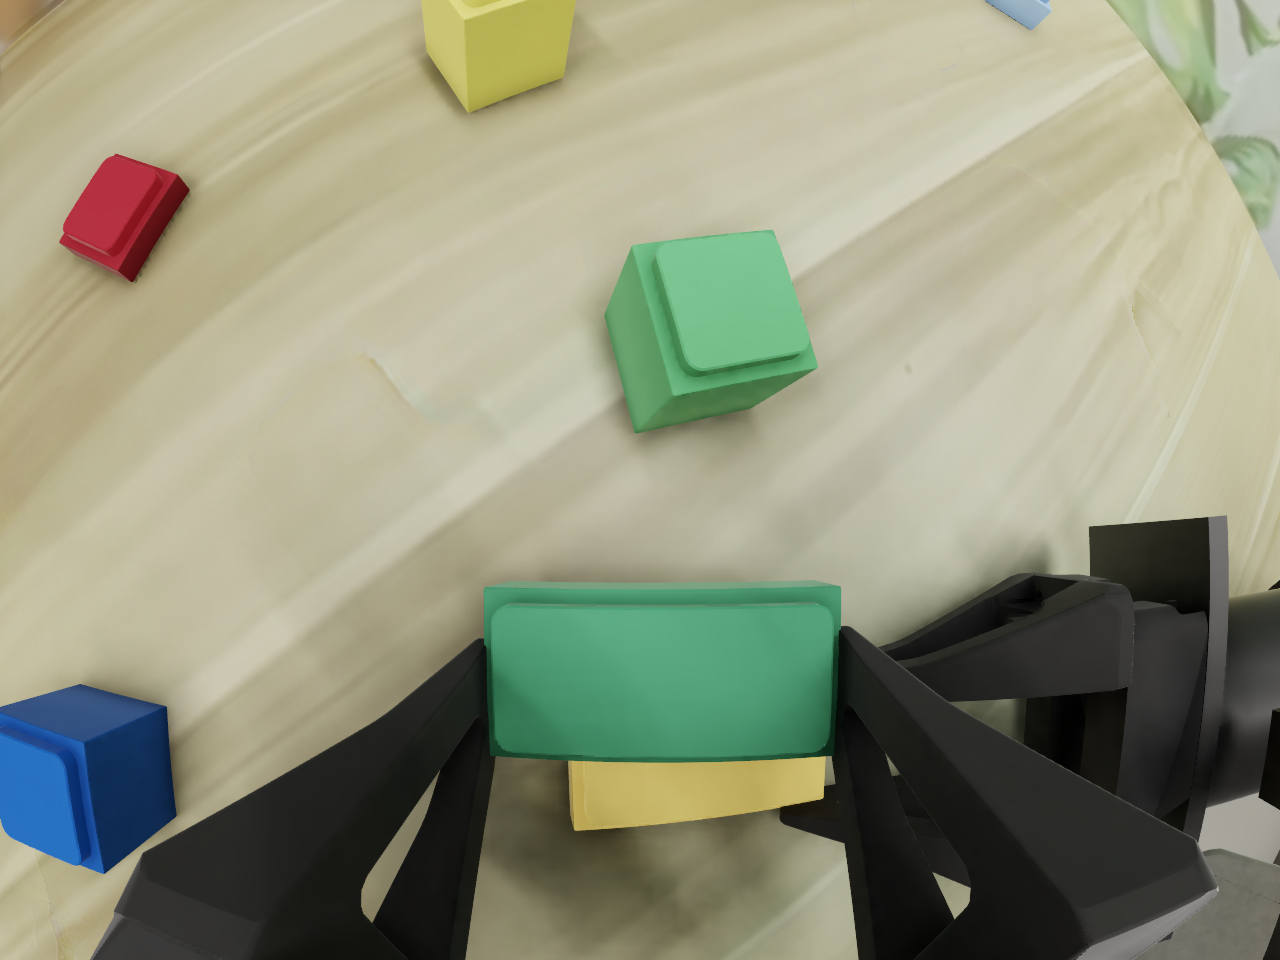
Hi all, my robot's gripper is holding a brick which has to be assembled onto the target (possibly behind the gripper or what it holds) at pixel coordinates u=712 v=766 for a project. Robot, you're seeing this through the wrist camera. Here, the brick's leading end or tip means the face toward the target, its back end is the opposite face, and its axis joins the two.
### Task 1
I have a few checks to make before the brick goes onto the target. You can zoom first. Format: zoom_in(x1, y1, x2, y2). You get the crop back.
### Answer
zoom_in(330, 290, 950, 910)
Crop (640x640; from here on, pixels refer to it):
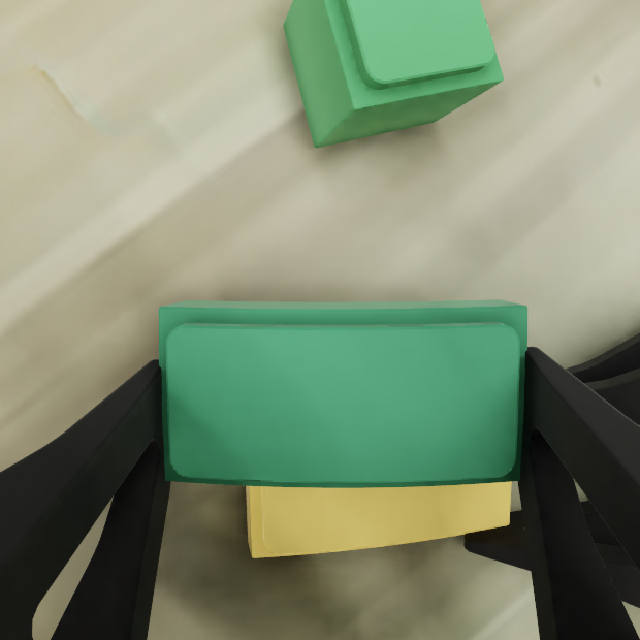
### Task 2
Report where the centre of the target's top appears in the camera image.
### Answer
[395, 491]
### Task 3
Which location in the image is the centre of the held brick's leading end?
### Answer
[343, 380]
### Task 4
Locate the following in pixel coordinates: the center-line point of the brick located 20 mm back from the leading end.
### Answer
[343, 402]
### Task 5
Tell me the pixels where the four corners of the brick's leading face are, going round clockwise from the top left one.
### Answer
[184, 300], [501, 299], [498, 451], [187, 451]
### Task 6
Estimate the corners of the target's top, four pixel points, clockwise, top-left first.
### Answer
[260, 443], [514, 421], [510, 525], [264, 557]
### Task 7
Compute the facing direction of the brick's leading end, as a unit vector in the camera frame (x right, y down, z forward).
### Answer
[0.04, 0.10, 0.99]
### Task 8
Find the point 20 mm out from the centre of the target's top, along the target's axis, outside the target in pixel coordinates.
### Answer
[426, 523]
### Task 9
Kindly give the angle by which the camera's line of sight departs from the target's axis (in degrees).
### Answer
26.7°
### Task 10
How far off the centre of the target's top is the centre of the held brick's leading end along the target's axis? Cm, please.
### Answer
0.84 cm
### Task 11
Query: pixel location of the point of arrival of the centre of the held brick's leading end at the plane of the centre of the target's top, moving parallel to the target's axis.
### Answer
[333, 374]
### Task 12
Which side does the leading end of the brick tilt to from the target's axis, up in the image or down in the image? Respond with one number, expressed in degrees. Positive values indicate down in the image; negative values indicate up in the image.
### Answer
-0.7
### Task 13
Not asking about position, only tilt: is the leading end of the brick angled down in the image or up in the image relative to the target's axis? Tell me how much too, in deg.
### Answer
up, 0.7°
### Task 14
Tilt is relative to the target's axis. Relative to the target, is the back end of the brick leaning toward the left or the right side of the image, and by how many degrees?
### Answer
Toward the left side, 13.3 degrees
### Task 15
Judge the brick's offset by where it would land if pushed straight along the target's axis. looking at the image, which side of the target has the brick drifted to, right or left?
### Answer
left
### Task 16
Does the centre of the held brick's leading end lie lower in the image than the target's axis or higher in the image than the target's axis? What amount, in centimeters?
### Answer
higher, 2.78 cm
